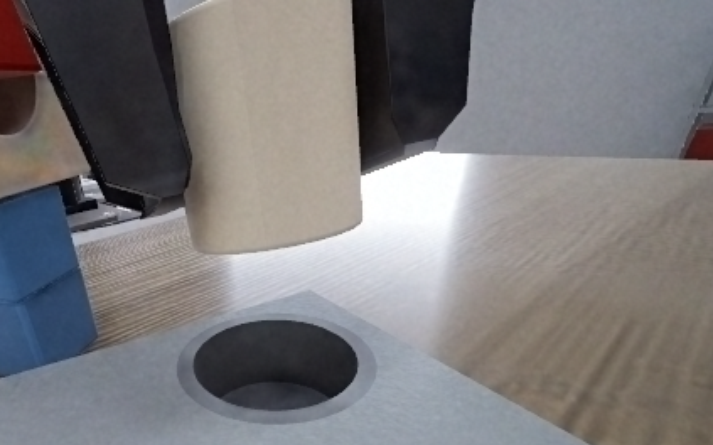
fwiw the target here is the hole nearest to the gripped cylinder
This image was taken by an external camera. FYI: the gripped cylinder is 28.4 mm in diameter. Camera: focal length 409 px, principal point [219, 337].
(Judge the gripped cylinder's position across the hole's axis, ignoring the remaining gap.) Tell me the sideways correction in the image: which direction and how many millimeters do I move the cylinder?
Left, 0.7 mm

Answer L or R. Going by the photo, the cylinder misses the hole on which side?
R

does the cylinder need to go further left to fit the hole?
yes

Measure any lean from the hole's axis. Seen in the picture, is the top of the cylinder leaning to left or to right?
left

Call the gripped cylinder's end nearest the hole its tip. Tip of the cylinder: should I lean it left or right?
Left.

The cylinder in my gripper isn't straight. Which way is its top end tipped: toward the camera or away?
Away from the camera.

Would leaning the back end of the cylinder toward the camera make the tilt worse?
No
